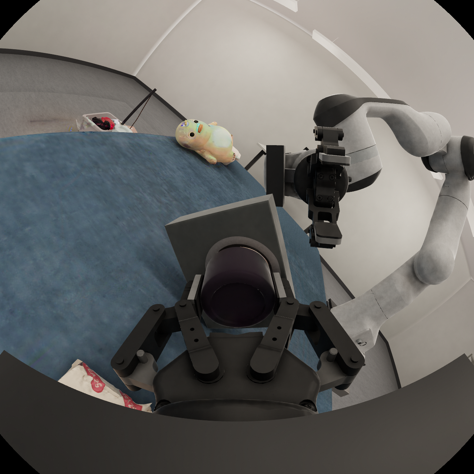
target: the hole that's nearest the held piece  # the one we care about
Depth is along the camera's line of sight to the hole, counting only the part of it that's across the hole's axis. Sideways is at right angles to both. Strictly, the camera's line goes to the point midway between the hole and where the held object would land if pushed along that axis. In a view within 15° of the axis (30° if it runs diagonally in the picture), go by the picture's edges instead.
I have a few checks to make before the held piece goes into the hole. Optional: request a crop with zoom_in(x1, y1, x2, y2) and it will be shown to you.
zoom_in(180, 170, 310, 300)
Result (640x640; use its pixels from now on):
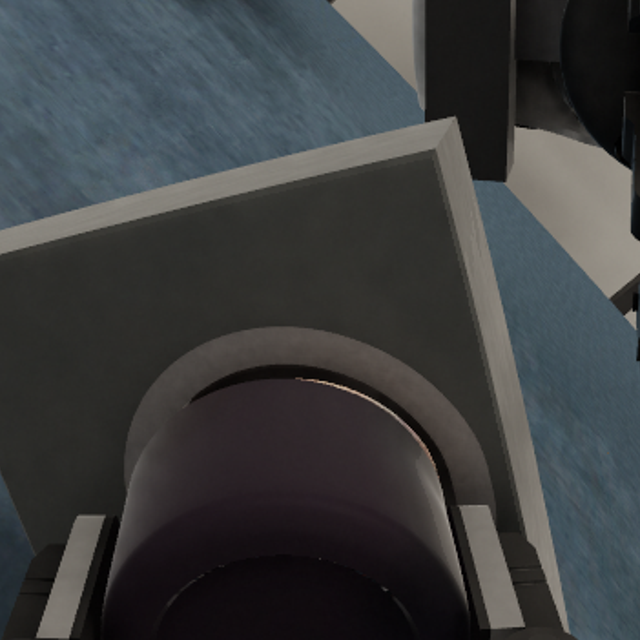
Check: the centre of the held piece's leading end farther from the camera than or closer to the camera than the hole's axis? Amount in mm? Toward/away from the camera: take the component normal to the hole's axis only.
closer, 3.8 mm
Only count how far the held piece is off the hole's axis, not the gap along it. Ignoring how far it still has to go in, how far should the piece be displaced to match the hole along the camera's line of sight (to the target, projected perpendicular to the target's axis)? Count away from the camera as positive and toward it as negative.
+3.8 mm
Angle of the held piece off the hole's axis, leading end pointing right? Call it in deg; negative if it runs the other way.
-14
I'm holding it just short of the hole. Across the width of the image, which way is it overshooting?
To the left.
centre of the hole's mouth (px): x=303, y=506
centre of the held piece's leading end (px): x=287, y=515
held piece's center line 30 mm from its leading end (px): x=287, y=615
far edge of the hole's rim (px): x=250, y=612
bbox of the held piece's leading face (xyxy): [134, 375, 440, 635]
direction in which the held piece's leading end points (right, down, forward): [0.01, -0.38, 0.93]
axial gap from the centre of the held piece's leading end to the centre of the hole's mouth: 10.7 mm
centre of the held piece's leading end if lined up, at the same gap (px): x=289, y=535
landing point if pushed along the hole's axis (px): x=301, y=487
